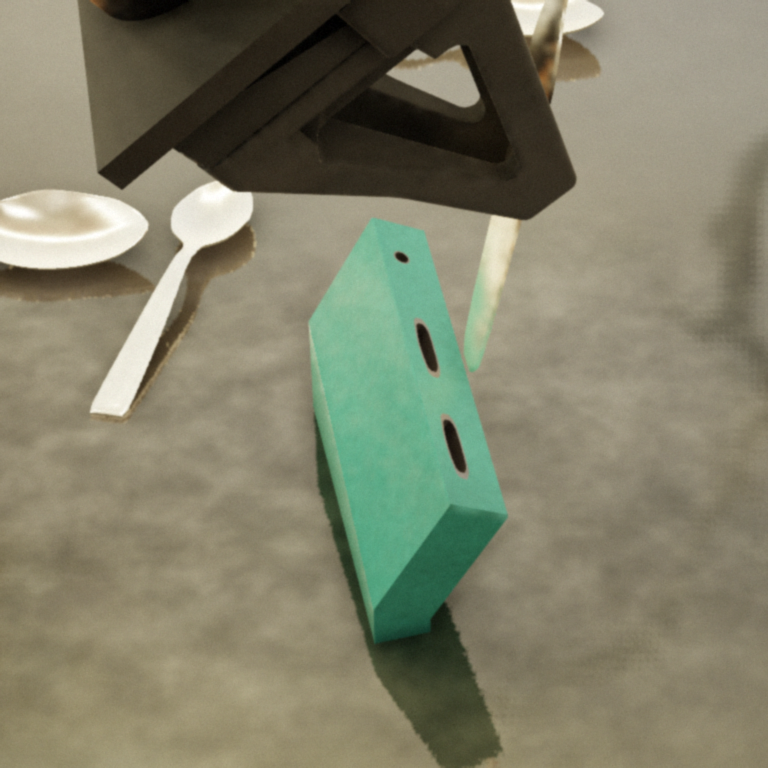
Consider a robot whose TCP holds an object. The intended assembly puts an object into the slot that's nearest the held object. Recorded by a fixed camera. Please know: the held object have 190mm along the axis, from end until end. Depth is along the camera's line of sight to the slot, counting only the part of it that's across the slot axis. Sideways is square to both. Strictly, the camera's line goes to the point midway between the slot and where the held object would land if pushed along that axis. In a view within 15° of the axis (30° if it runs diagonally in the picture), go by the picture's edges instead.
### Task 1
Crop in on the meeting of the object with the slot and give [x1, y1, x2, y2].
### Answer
[370, 150, 720, 500]
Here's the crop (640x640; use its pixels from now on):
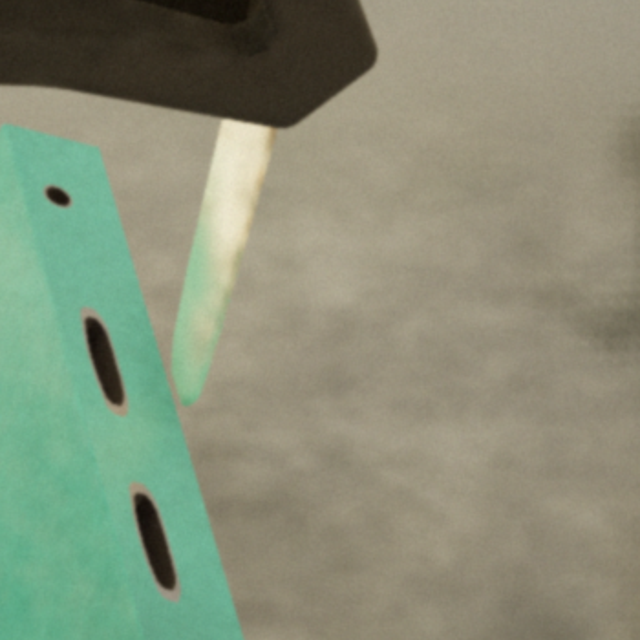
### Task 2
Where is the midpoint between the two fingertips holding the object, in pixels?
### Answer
(303, 46)
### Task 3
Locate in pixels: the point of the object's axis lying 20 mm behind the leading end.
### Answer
(212, 271)
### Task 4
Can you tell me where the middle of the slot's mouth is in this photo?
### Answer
(103, 360)
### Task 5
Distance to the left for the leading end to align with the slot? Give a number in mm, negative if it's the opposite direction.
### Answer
10.1
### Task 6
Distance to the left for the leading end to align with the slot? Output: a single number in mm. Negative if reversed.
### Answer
10.1
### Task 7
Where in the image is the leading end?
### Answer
(179, 391)
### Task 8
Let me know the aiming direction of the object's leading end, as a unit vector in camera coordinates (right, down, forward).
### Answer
[-0.18, 0.73, 0.66]
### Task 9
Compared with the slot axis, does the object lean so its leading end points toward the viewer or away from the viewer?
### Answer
Away
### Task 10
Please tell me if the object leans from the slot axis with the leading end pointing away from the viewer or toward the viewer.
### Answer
Away
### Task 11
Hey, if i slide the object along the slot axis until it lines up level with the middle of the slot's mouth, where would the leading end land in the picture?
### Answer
(168, 406)
